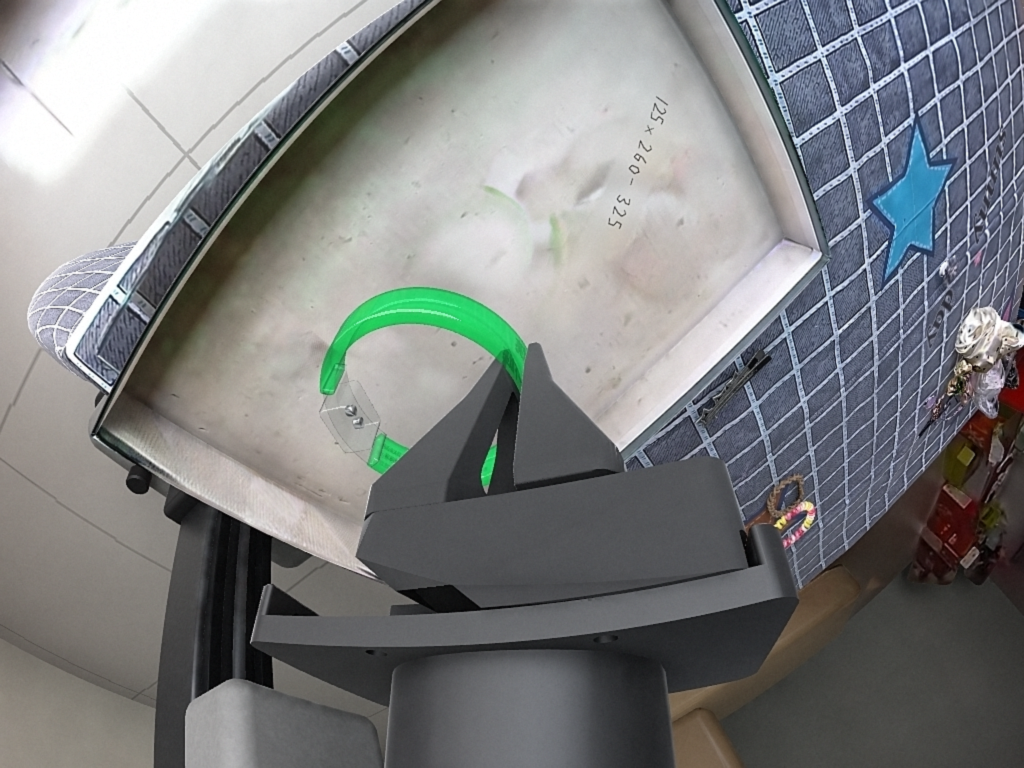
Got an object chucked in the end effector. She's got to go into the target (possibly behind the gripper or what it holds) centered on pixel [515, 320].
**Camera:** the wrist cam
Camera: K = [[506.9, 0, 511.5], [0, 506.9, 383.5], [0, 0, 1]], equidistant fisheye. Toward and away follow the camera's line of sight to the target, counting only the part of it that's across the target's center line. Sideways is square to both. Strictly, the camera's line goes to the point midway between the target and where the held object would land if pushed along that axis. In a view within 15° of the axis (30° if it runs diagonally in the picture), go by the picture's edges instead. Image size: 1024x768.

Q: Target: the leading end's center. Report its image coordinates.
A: (434, 386)

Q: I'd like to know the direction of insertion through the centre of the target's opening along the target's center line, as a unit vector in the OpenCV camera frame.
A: [-0.31, -0.52, 0.79]

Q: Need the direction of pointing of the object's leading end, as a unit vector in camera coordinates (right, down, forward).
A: [0.03, -0.62, 0.78]

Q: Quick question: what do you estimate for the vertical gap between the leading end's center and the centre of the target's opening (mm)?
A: 17.5

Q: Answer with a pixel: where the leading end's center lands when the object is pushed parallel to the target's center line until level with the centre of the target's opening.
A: (425, 361)
